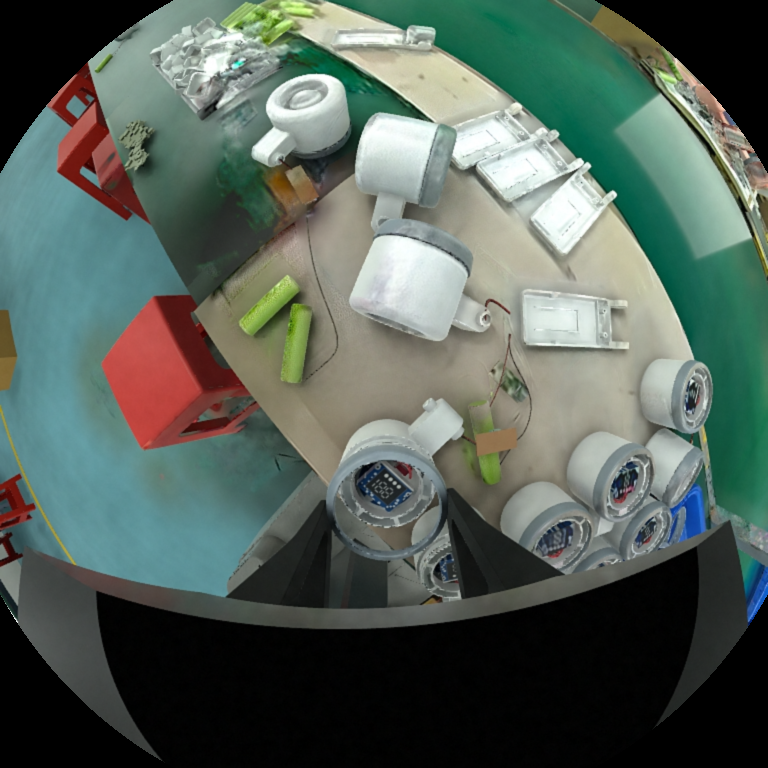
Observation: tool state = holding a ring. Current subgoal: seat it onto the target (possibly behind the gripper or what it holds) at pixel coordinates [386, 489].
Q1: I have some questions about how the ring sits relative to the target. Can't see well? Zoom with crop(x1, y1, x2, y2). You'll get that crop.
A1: crop(280, 400, 490, 610)
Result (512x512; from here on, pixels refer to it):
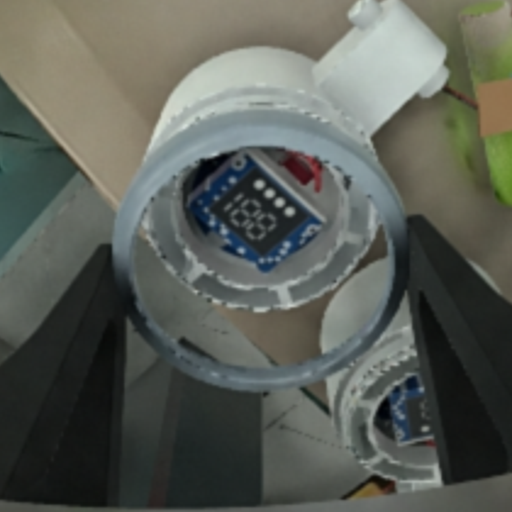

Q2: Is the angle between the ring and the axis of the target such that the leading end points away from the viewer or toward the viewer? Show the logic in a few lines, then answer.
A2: Leading end at (261, 250)
10 mm back along its center line: (261, 269)
If it were straight, that would be at (261, 274)
The difference has a component of 4.7 px toward the viewer
At about 4.42 px/mm, that's 4.7 / 4.42 = 1.1 mm
Its back end leans asin(1.1 / 10) = 6° that way, so its leading end points away from the viewer
=> away
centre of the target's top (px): (260, 217)
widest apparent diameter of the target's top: 230 px
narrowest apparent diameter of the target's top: 203 px
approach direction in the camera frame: [0.01, -0.10, 1.00]
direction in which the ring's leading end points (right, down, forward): [0.00, 0.01, 1.00]
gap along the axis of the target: 15.3 mm
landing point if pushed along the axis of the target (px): (261, 218)
